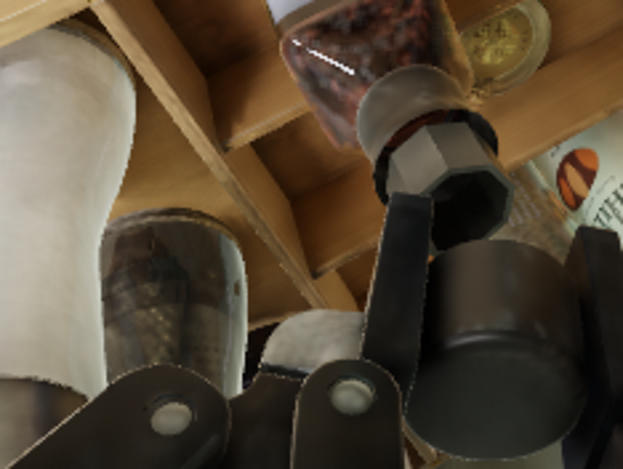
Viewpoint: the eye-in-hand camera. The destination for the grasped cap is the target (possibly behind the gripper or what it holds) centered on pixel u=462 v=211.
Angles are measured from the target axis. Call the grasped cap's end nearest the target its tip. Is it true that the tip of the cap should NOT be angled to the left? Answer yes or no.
no
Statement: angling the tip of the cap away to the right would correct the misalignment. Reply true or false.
false
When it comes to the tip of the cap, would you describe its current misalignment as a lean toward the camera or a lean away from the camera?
Away
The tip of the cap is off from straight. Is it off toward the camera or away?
away
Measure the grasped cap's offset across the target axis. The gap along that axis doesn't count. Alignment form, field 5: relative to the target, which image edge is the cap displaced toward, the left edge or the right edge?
Left edge
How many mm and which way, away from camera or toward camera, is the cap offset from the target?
4.2 mm toward the camera.
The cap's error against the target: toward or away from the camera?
Toward
